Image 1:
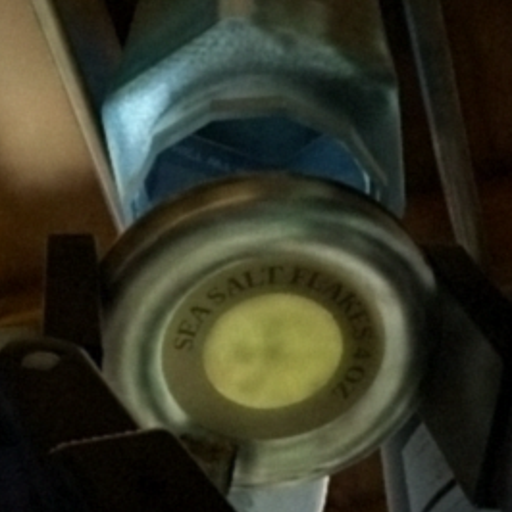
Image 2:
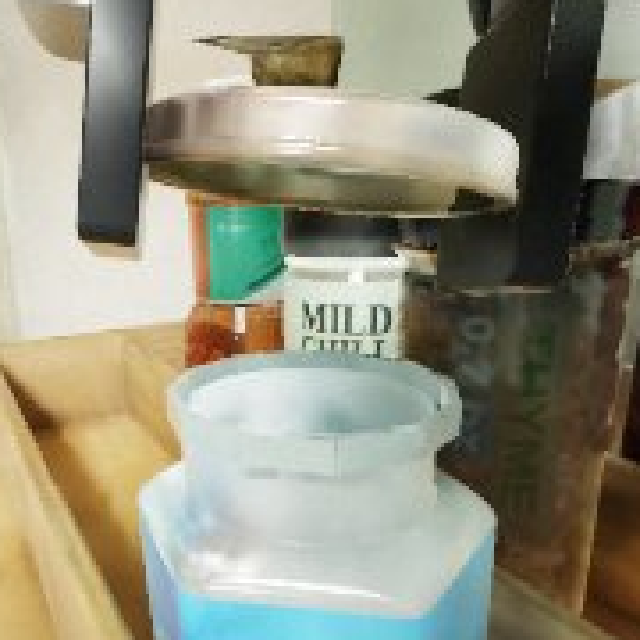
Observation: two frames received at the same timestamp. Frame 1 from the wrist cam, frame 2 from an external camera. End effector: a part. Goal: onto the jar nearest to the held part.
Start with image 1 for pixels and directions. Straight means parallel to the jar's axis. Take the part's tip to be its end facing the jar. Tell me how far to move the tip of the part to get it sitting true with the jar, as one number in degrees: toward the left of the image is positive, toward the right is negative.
-10°
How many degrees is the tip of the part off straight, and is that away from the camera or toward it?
3°, away from the camera
